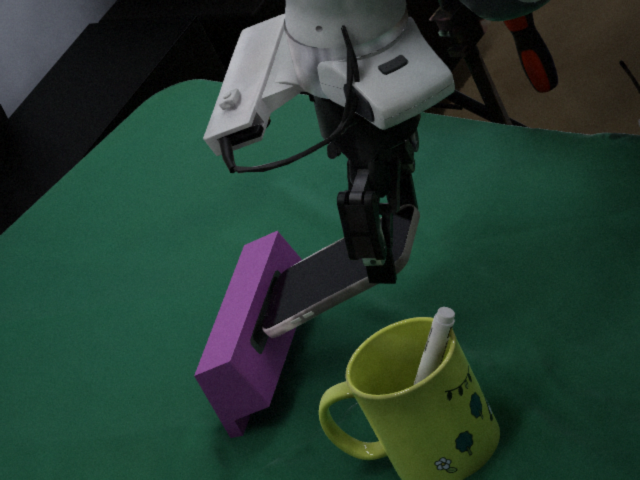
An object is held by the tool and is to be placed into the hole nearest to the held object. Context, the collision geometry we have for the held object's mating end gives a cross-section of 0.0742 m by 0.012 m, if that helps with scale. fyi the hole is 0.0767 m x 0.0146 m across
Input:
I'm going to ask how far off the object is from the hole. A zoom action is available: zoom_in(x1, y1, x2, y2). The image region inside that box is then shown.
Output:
zoom_in(250, 170, 500, 420)
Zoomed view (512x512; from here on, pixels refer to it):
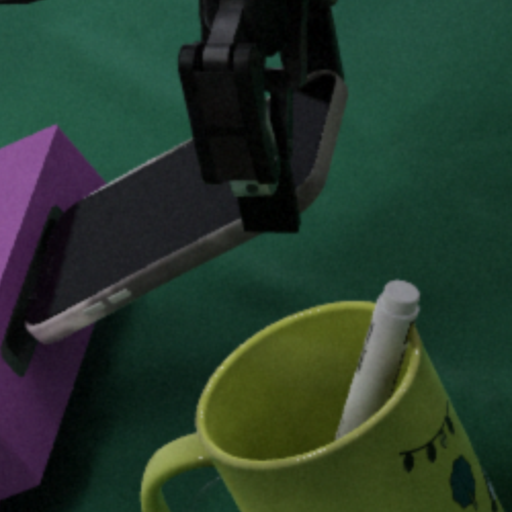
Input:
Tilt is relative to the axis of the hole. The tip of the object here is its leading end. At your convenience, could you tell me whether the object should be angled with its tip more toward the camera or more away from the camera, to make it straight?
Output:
Toward
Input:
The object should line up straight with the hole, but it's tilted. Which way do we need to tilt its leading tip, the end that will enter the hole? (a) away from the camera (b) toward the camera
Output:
b
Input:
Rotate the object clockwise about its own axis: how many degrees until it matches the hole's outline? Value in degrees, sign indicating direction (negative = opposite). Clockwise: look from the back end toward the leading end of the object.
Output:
2
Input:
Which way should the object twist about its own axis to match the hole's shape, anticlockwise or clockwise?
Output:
Clockwise
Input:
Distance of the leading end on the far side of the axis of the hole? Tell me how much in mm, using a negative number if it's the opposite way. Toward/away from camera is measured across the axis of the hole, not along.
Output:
2.4
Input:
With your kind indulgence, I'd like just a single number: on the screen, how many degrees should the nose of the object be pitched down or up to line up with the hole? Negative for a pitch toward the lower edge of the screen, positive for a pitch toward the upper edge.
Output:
+4°
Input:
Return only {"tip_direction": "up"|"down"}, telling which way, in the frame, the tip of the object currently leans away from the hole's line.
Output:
{"tip_direction": "down"}
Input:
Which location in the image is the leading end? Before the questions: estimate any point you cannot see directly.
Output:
[46, 281]
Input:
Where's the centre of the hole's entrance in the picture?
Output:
[39, 290]
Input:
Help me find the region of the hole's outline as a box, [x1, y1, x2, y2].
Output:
[8, 220, 68, 361]
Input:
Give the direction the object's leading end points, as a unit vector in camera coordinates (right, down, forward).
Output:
[-0.73, 0.39, 0.56]
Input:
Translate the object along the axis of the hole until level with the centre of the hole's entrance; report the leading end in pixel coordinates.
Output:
[40, 284]
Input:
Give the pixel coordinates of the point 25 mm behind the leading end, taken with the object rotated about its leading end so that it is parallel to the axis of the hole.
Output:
[95, 261]
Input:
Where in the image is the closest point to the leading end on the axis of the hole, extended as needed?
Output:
[45, 288]
